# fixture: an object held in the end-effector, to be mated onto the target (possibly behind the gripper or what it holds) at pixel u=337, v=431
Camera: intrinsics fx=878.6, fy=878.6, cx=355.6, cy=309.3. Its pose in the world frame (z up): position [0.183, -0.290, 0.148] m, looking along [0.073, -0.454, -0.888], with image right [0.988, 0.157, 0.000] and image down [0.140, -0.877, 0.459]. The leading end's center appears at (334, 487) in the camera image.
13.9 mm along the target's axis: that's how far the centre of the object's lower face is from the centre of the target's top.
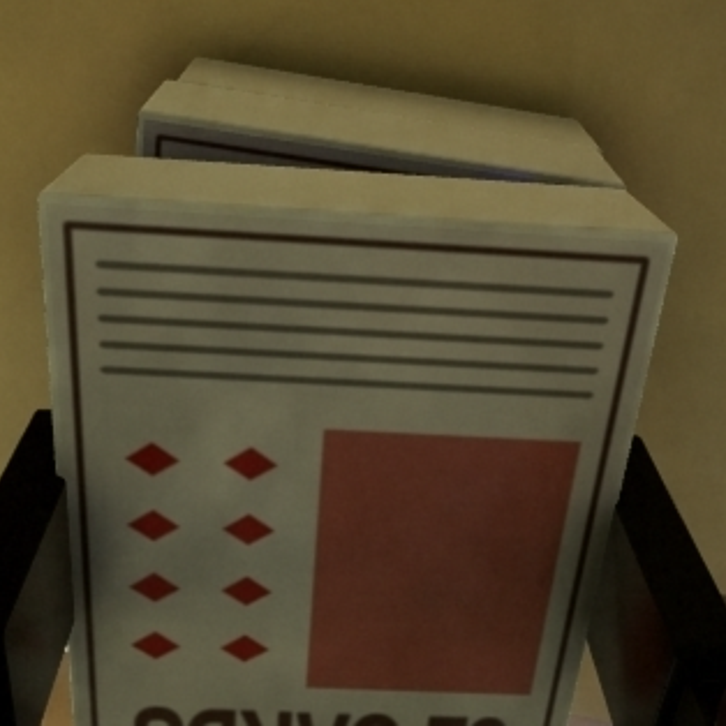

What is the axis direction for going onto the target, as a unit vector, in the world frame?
[0.00, 0.00, -1.00]

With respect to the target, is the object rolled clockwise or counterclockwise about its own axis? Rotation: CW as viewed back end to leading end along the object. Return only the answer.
Counterclockwise

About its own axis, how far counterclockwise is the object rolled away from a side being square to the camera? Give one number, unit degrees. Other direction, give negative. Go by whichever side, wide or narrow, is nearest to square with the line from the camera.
-4

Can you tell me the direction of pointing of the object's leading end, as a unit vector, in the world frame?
[-0.02, -0.08, -1.00]

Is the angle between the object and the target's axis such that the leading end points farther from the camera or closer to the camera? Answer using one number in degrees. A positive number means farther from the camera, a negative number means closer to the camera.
5

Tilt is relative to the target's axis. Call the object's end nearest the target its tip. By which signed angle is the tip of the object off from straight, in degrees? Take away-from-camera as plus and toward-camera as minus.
+5°

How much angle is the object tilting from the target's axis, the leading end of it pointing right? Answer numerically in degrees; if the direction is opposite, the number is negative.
-1

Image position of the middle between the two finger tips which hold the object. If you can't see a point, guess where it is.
(336, 454)

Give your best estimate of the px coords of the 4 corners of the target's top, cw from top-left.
(133, 106), (633, 184), (481, 660), (111, 618)

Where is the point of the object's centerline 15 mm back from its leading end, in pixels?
(335, 557)

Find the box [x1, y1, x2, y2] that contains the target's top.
[111, 106, 633, 660]

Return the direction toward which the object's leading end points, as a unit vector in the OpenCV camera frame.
[-0.03, -0.39, 0.92]

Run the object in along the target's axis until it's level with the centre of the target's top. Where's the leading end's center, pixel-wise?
(336, 429)

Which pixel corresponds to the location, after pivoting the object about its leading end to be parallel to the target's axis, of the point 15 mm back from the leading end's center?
(332, 564)
